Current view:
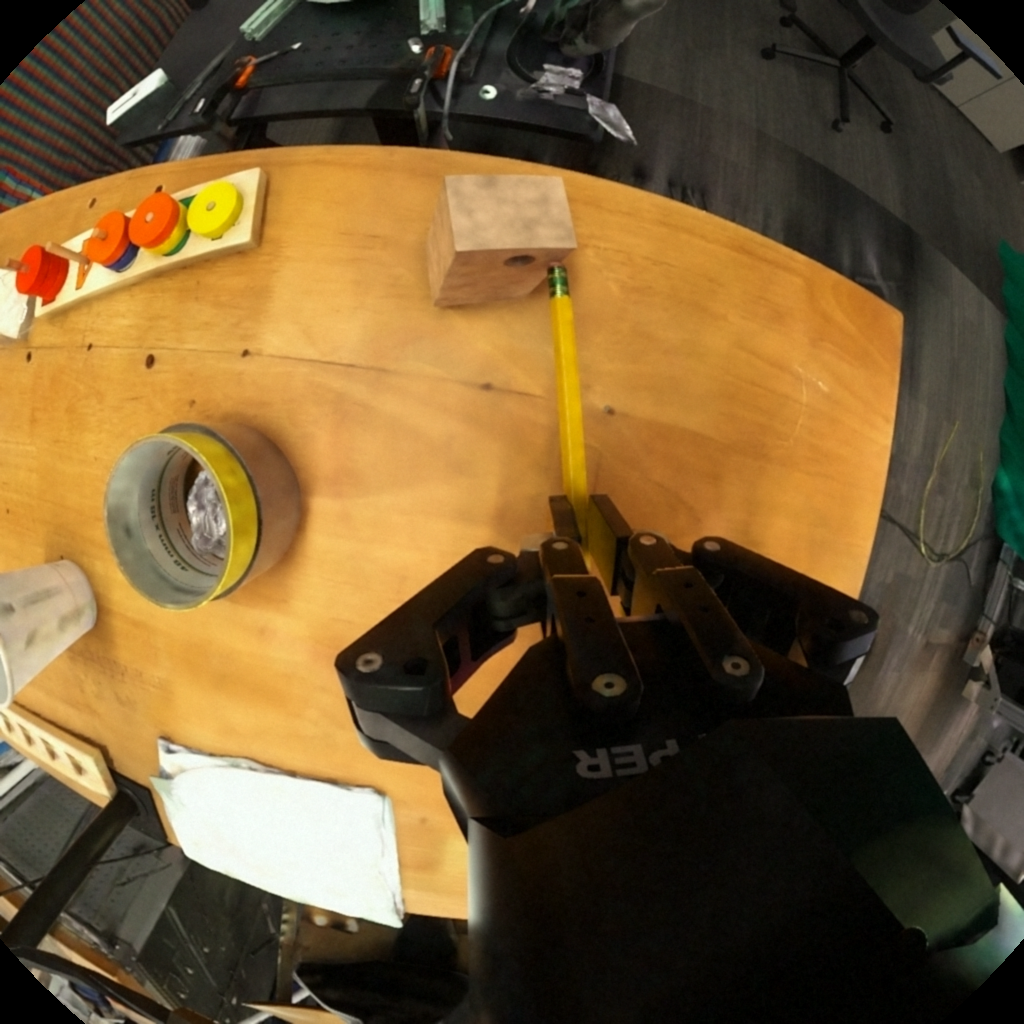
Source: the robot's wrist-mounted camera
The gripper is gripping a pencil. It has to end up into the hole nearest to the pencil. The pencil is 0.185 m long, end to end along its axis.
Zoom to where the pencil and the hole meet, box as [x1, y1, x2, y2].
[440, 190, 610, 360]
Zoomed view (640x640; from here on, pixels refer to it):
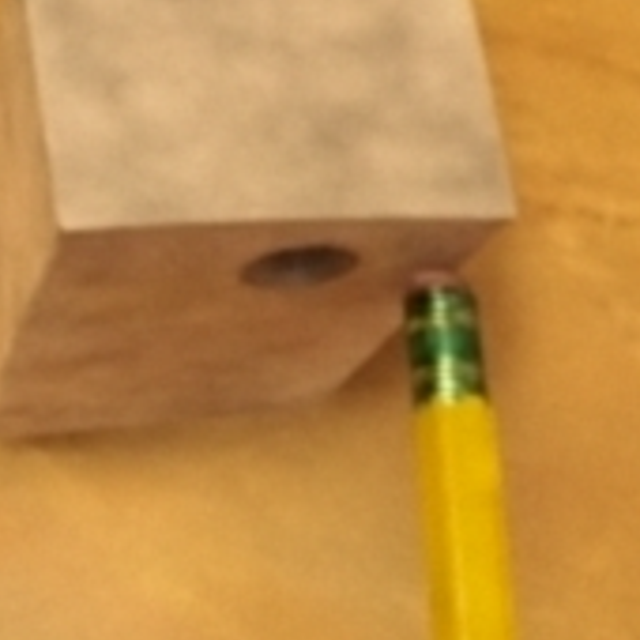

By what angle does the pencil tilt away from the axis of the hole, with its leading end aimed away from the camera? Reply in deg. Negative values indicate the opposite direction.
13

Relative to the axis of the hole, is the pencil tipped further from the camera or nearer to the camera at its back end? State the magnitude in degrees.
Nearer, 13 degrees

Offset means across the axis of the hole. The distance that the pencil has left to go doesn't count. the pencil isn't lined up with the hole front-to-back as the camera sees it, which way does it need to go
forward, toward the camera

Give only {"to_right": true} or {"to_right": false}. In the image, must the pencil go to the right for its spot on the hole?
{"to_right": false}

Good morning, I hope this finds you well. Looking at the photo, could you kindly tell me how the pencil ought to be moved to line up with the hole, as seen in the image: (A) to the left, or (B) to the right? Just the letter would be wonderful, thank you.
A

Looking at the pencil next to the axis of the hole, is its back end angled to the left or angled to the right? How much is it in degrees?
Left, 5 degrees

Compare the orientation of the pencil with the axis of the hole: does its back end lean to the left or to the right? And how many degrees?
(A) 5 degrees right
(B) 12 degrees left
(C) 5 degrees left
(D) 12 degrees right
C
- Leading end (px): [437, 275]
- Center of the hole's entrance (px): [299, 268]
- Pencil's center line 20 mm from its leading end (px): [452, 424]
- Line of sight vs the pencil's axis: 58 degrees
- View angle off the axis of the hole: 69 degrees
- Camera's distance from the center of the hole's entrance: 19.9 cm

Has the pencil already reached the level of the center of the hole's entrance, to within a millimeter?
Yes
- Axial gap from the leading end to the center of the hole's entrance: 0.7 mm
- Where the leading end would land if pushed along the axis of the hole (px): [436, 269]
